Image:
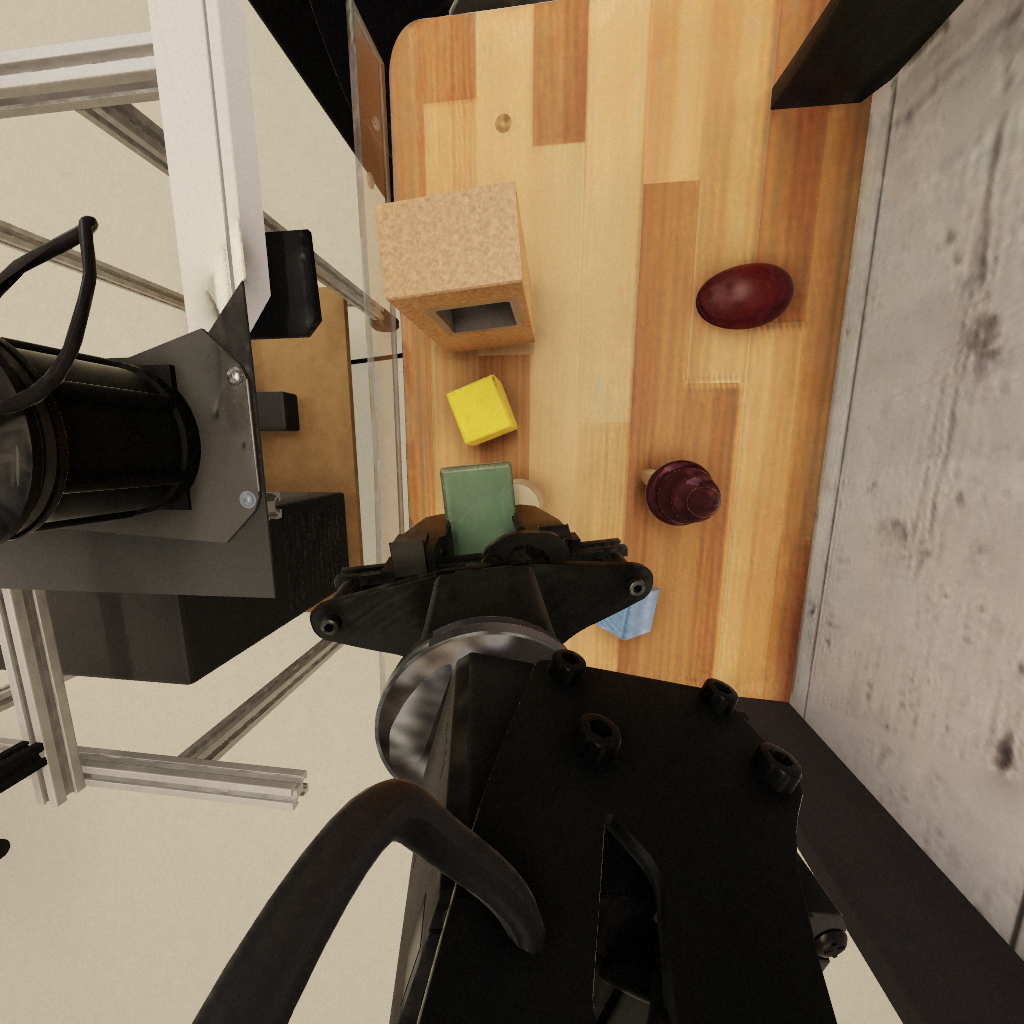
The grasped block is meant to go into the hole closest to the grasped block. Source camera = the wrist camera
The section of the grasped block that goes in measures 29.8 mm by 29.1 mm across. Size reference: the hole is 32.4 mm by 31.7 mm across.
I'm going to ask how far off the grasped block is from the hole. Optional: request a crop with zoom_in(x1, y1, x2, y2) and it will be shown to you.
zoom_in(220, 190, 680, 650)
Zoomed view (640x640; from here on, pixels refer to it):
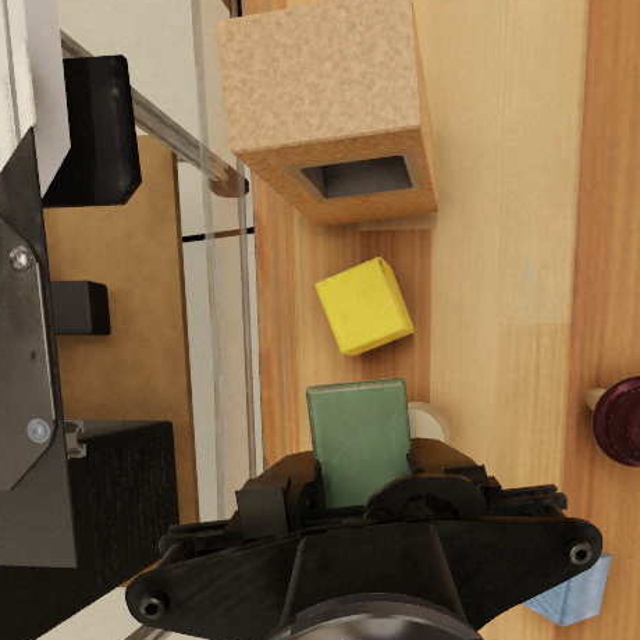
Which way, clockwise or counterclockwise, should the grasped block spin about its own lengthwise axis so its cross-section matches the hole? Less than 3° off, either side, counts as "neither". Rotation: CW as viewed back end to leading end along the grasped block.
Counterclockwise
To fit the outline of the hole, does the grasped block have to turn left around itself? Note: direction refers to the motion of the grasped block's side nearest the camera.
Yes
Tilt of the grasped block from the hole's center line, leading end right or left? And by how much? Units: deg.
0°
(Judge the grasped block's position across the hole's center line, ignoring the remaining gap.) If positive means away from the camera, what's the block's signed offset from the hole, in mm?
-17.3 mm
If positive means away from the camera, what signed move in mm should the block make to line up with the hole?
+17.3 mm
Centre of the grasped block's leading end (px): (357, 381)
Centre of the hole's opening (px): (360, 179)
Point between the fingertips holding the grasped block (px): (366, 471)
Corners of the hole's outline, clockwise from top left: (298, 168), (402, 154), (413, 187), (325, 199)
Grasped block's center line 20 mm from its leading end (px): (363, 443)
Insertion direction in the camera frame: [-0.08, -0.98, -0.15]
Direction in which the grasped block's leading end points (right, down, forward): [-0.09, -0.99, -0.14]
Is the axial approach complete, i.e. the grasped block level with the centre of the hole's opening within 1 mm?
No
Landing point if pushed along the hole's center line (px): (336, 160)
